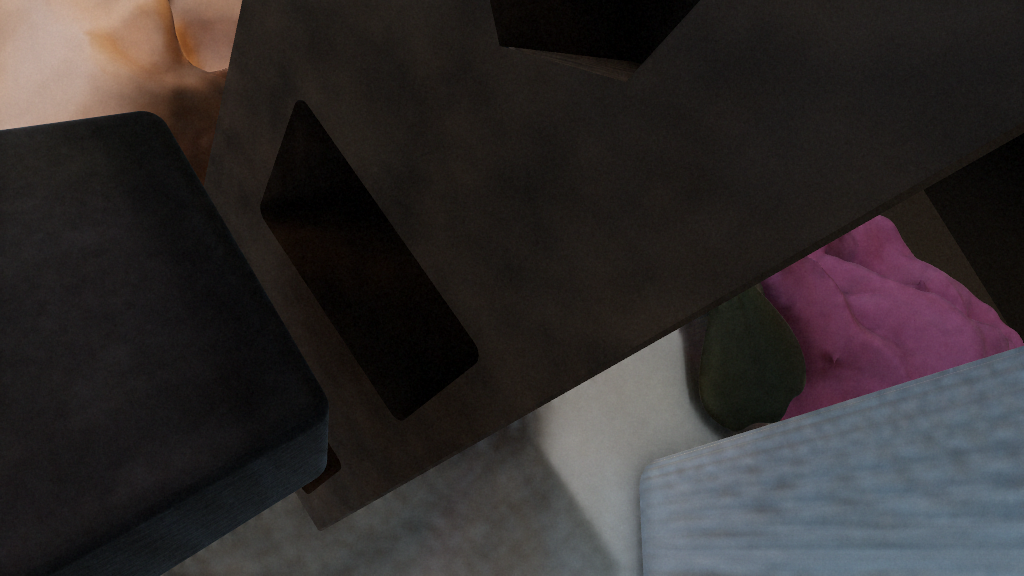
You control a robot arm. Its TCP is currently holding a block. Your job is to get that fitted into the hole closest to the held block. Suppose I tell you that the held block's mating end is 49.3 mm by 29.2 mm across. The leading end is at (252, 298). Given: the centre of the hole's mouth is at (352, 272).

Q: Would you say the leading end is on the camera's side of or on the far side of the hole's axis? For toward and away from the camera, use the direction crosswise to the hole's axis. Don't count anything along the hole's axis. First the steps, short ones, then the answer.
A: Leading end at (252, 298), hole at (352, 272)
Gap along the axis ≈ 17.3 mm
Pushed straight in, it lands at (353, 264)
Its miss has a component of 3.4 px towards the camera
Scale that way ≈ 3.26 px/mm
Offset = 3.4 / 3.26 = 1.0 mm
Final answer: Camera's side
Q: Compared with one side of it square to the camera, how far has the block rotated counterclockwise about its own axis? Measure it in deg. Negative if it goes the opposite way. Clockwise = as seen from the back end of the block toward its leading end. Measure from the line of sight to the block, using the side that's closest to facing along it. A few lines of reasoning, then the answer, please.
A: Across its leading end, its midline runs from (183, 179) to (336, 442)
Square to the camera, that would run from (172, 130) to (322, 446)
So it's rolled about 31° counterclockwise
Final answer: 31
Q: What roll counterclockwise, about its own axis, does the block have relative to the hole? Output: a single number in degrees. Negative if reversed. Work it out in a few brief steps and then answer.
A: Across its leading end, its midline runs from (183, 179) to (336, 442)
Matched to the hole, that would run from (178, 164) to (334, 448)
So it's rolled about 8° counterclockwise
Final answer: 8
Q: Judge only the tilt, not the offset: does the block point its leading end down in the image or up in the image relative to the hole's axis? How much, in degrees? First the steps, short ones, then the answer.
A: Leading end at (252, 298)
20 mm back along its center line: (75, 363)
If it were straight, that would be at (71, 357)
The difference has a component of 7.1 px down in the image
At about 8.9 px/mm, that's 7.1 / 8.9 = 0.8 mm
Its back end leans asin(0.8 / 20) = 2° that way, so its leading end points up in the image
Final answer: 2 degrees up
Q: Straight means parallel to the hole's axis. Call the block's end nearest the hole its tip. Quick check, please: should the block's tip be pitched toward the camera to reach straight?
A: No
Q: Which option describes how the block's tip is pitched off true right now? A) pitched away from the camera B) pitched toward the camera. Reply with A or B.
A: B
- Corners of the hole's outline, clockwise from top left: (298, 91), (484, 357), (398, 424), (257, 211)
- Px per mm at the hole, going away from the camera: 3.2
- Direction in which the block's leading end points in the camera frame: [0.74, -0.38, 0.56]
